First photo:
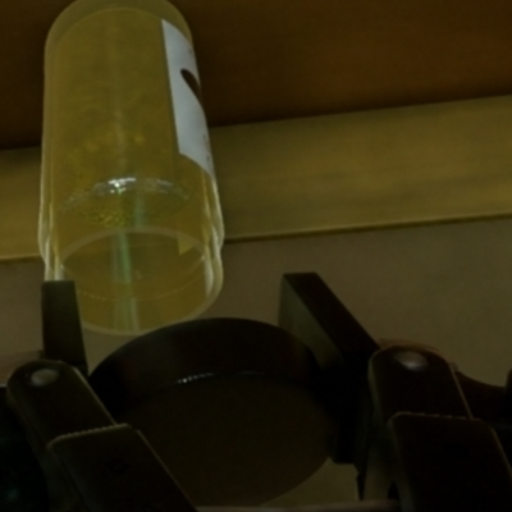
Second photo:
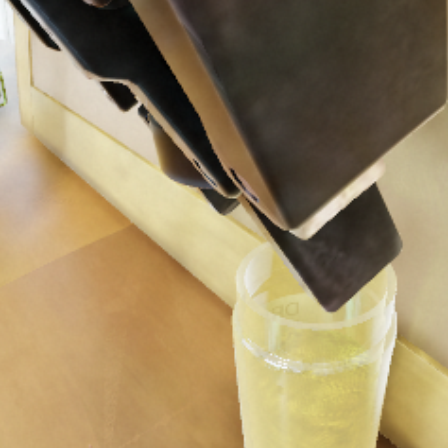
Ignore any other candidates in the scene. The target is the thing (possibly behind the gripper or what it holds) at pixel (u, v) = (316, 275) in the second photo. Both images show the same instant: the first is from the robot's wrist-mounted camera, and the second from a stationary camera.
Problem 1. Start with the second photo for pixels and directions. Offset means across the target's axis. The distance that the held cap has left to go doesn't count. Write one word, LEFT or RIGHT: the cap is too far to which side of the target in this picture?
LEFT
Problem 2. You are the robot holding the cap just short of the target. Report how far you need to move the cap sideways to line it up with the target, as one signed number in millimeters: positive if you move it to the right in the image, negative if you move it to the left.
+12.5 mm
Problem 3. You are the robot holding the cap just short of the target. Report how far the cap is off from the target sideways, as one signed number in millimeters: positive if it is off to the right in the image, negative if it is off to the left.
-12.5 mm
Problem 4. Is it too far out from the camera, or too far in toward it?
Too far out from the camera, 3.3 mm.
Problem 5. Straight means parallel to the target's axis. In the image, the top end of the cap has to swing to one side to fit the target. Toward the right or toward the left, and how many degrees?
Toward the right, 8°
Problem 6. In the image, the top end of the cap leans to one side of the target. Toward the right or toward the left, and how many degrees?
Toward the left, 8°
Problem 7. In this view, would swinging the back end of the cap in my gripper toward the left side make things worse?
Yes
